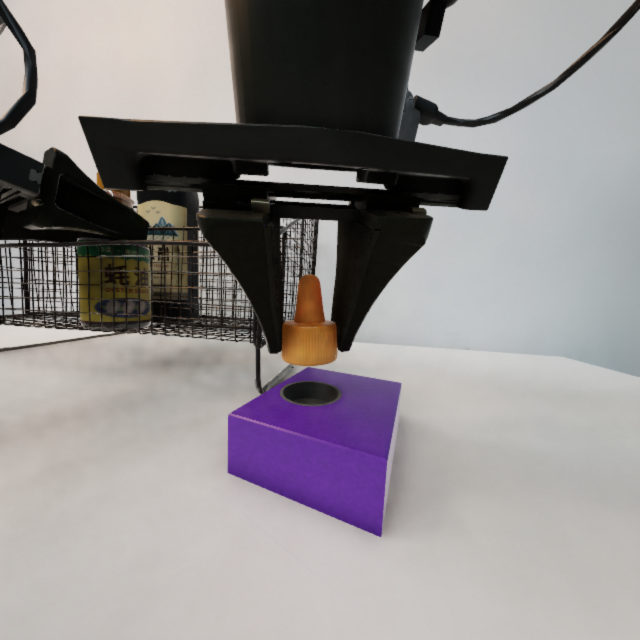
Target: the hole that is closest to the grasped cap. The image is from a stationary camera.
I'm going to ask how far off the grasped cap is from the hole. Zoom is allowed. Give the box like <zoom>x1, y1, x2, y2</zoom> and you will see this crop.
<zoom>170, 230, 400, 460</zoom>
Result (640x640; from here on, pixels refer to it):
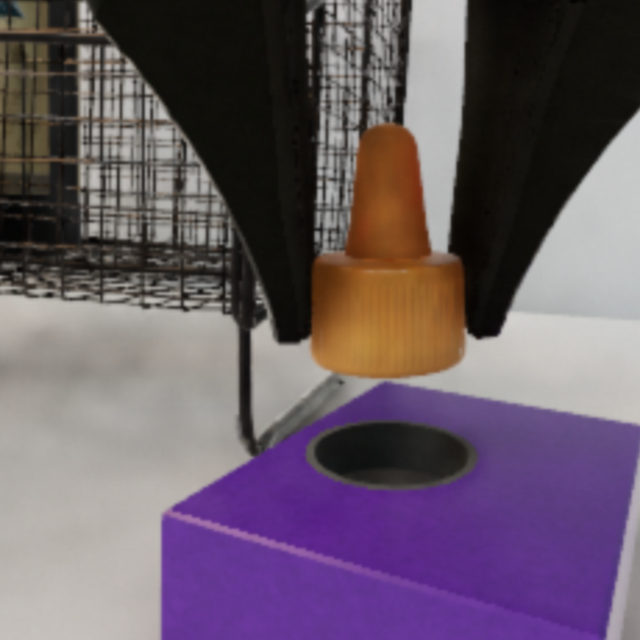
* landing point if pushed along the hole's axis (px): [384, 453]
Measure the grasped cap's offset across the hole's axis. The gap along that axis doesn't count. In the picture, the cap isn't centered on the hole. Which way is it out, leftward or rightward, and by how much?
Leftward, 1.6 mm
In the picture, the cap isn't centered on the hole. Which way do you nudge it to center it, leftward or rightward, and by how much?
Rightward, 1.6 mm
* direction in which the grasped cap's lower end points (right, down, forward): [0.00, 0.99, 0.13]
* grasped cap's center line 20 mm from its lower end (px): [388, 256]
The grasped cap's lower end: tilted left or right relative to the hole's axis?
right
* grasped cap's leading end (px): [388, 354]
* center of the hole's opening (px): [391, 450]
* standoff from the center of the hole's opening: 2.09 cm
